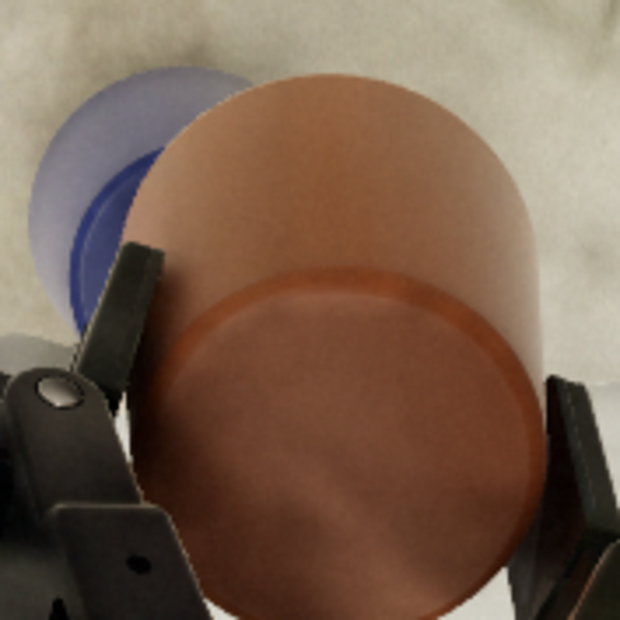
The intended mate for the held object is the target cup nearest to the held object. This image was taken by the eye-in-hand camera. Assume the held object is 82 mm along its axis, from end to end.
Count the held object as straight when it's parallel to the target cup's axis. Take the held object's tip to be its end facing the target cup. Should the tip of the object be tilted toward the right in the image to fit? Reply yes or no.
no
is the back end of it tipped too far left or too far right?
left
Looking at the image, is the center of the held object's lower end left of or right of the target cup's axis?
right
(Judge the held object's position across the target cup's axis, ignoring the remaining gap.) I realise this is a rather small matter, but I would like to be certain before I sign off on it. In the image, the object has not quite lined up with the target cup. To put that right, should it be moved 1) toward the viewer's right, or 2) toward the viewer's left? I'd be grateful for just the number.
2
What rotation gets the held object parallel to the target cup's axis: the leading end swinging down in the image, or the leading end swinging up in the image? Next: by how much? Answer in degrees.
6 degrees down
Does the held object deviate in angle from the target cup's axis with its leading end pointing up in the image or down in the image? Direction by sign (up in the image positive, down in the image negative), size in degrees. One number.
6
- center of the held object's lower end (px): [328, 280]
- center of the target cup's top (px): [208, 281]
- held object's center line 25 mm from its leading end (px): [331, 325]
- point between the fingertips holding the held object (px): [341, 355]
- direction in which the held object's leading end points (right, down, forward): [-0.09, -0.26, 0.96]
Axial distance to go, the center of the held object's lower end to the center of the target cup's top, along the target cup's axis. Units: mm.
Unclear from nearly end-on: about 0 to 16 mm. A side view would settle it.
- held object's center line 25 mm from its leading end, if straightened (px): [354, 308]
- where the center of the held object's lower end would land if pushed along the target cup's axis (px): [320, 271]
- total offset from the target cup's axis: 22 mm
